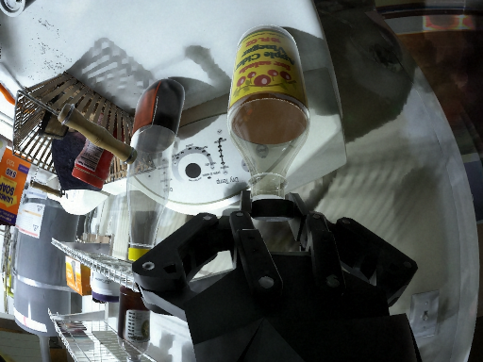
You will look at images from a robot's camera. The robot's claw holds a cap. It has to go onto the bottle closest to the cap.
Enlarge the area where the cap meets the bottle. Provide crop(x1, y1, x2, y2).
crop(210, 150, 310, 250)
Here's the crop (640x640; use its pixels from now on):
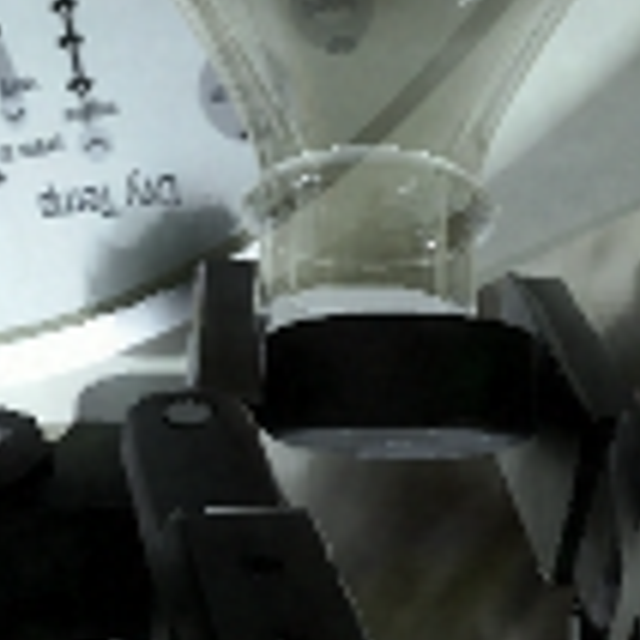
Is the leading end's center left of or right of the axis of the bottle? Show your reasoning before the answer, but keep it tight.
Leading end at (401, 339), bottle at (366, 319)
Gap along the axis ≈ 1.5 mm
Pushed straight on, it lands at (401, 326)
Its miss has a component of 35.5 px right
Scale that way ≈ 8.98 px/mm
Offset = 35.5 / 8.98 = 4.0 mm
Answer: right
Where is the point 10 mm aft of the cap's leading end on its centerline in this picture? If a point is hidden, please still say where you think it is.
(399, 428)
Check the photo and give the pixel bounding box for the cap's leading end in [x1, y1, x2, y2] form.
[267, 310, 536, 363]
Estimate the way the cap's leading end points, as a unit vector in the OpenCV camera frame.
[0.05, -0.95, 0.29]
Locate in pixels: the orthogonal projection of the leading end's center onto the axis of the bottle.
(366, 333)
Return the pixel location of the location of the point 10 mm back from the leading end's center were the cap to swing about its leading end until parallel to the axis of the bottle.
(399, 427)
